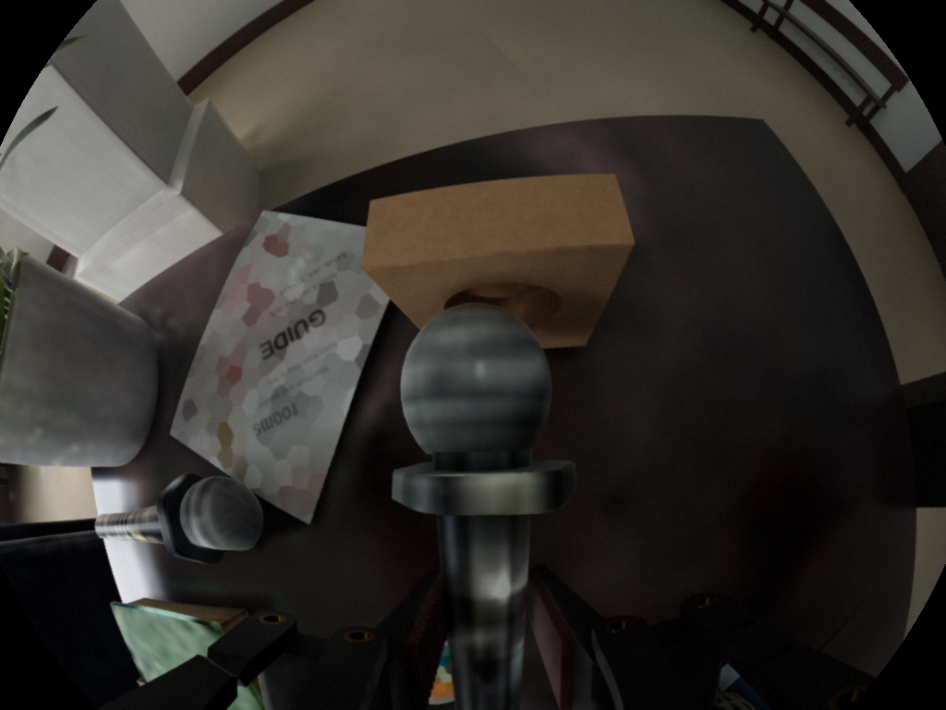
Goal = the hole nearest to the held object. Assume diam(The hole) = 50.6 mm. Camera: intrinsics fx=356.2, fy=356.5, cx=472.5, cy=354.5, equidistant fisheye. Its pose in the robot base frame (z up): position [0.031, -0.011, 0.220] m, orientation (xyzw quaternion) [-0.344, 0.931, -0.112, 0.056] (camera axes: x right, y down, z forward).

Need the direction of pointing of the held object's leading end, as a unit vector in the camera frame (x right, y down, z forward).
[-0.03, -0.97, 0.23]
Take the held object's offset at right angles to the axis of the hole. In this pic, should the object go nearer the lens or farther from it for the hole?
Farther
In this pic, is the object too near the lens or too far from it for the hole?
Too near
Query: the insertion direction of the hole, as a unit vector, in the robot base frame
[0.67, -0.74, 0.00]
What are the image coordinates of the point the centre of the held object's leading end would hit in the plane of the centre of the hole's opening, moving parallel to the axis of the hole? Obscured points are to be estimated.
(473,295)
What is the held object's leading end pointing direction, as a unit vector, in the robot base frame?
[0.67, -0.74, 0.01]
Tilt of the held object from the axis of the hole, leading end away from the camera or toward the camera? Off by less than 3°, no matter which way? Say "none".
none
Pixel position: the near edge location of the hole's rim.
(504,282)
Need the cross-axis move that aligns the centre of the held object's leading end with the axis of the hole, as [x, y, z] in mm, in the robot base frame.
[-9.2, -8.3, -14.9]
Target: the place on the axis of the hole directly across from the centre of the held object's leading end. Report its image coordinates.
(503,320)
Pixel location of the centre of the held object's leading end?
(473,307)
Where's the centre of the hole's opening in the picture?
(503,308)
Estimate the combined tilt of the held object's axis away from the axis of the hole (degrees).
1
